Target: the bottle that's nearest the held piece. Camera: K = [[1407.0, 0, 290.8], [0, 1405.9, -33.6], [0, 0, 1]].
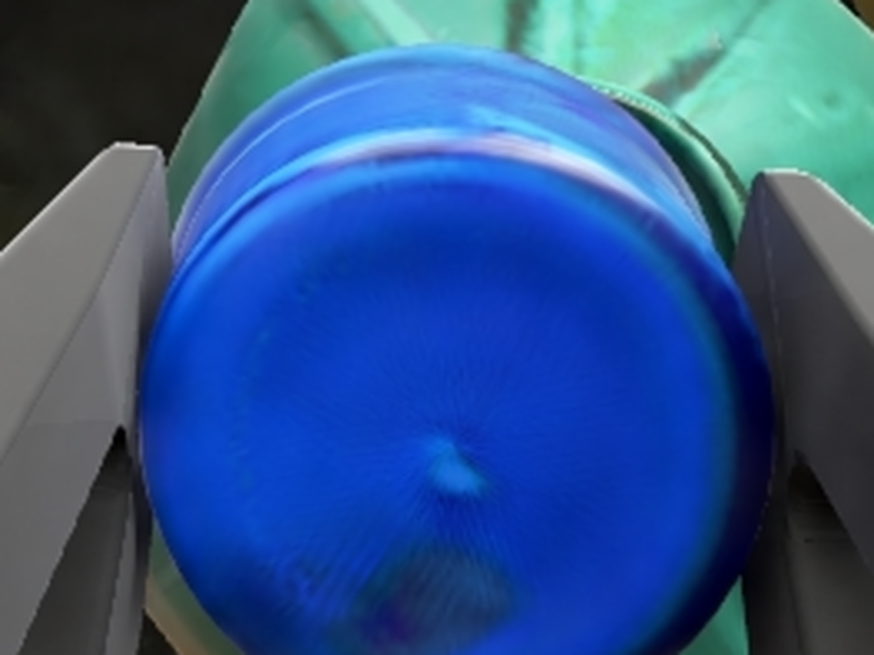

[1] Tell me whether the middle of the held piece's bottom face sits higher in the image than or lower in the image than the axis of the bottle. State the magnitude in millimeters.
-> 3.1 mm lower
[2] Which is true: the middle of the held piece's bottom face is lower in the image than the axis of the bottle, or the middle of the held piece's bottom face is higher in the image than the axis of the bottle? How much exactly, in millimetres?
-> 3.1 mm lower
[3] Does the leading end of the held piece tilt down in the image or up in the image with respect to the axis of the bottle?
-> Up
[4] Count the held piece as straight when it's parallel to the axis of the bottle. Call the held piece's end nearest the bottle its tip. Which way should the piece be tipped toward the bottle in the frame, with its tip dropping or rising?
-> dropping
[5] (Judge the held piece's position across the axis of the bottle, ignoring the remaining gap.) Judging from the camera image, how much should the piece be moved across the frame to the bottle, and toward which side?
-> 8.8 mm toward the right
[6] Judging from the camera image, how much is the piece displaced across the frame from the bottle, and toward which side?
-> 8.8 mm toward the left
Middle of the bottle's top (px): (564, 272)
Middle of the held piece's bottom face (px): (438, 309)
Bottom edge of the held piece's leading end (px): (442, 568)
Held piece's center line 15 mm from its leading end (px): (449, 406)
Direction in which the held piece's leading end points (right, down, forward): [0.06, -0.10, 0.99]
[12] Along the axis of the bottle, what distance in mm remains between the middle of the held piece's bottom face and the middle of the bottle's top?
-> Can't tell exactly from nearly end-on: roughly 2 to 13 mm. A look from the side would help.
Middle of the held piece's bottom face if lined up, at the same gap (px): (575, 259)
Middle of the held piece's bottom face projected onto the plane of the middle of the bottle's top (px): (439, 317)
